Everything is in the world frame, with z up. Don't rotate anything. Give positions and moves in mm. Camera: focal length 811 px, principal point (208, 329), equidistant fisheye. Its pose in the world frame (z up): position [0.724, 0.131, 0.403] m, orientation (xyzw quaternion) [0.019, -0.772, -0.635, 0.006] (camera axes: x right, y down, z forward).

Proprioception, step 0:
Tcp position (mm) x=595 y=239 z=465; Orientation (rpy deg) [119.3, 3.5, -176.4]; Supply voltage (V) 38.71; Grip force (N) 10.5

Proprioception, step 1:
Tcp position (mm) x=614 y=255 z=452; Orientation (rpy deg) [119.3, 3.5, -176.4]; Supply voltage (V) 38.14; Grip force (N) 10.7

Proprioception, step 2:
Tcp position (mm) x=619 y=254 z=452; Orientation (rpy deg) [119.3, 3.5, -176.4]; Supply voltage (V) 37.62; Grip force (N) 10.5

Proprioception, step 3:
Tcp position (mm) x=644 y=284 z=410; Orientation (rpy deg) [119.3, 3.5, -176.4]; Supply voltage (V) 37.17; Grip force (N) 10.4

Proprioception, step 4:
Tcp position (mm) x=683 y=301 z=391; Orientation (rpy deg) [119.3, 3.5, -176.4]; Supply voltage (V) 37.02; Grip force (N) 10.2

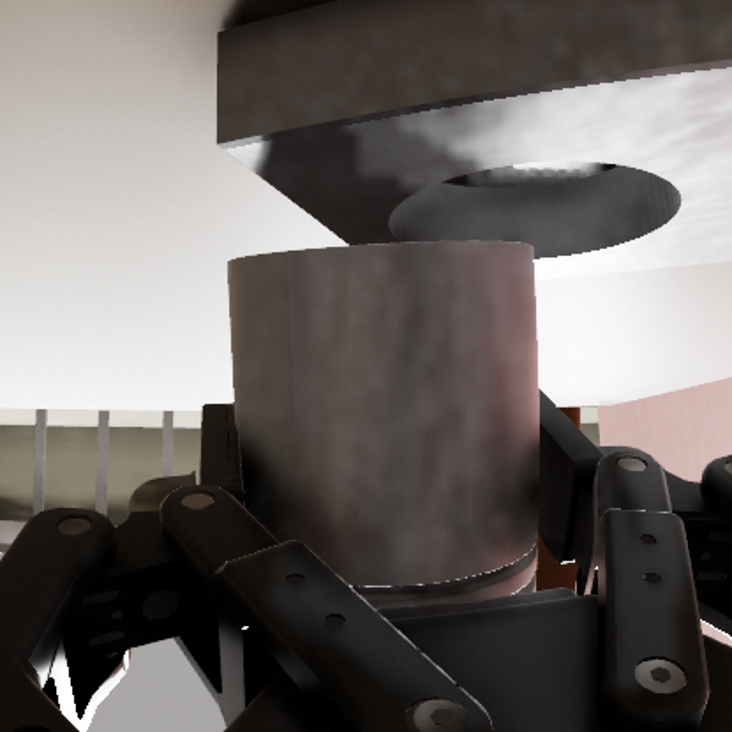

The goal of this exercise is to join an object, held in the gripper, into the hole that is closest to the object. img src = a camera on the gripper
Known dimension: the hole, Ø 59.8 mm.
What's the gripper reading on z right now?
391 mm
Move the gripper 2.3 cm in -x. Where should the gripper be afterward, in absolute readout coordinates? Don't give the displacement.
x=660 y=301 z=391
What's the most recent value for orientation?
[119.3, 3.5, -176.4]
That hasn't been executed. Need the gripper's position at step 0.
x=595 y=239 z=465
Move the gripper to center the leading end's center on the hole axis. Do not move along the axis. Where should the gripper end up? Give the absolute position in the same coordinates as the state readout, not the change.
x=651 y=298 z=391
